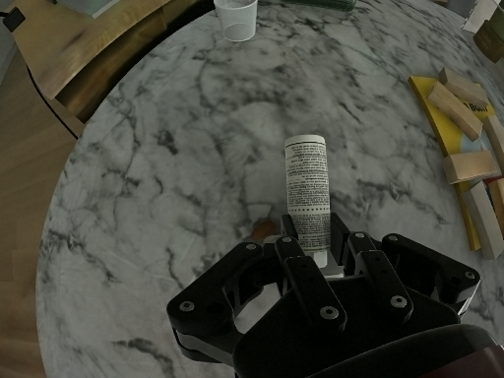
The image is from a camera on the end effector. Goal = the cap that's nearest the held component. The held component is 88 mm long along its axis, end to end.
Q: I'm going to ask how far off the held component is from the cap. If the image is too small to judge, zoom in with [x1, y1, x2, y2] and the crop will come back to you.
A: [230, 130, 420, 320]
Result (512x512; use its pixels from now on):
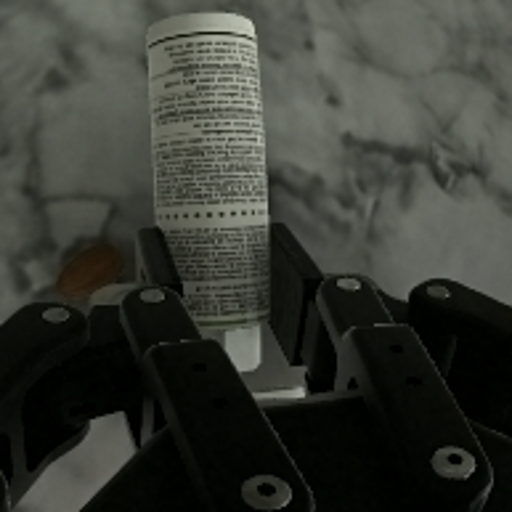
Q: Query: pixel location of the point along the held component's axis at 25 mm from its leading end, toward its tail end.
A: (214,269)
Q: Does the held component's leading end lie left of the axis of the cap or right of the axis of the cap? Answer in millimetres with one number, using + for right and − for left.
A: -9.0
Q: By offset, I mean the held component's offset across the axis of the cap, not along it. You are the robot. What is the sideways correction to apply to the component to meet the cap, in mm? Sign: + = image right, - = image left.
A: +9.0 mm
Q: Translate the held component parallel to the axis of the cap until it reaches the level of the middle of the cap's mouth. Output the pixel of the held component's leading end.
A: (217,394)
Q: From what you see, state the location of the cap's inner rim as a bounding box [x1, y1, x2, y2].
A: [204, 386, 299, 395]
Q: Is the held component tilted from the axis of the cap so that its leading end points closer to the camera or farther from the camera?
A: Farther
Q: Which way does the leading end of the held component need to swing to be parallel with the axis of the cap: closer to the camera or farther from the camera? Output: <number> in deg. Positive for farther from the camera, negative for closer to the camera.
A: -13
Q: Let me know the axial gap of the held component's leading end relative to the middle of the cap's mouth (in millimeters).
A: 7.7
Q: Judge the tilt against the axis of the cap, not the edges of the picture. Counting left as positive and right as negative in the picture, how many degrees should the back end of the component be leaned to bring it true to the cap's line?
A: 3°
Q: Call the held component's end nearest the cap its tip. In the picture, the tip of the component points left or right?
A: left
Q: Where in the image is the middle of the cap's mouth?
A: (252,391)
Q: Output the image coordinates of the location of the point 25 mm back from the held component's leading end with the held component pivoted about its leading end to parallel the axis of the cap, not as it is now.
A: (209,270)
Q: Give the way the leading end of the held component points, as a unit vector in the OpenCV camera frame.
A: [0.03, 0.99, -0.09]
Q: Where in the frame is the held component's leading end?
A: (215,365)
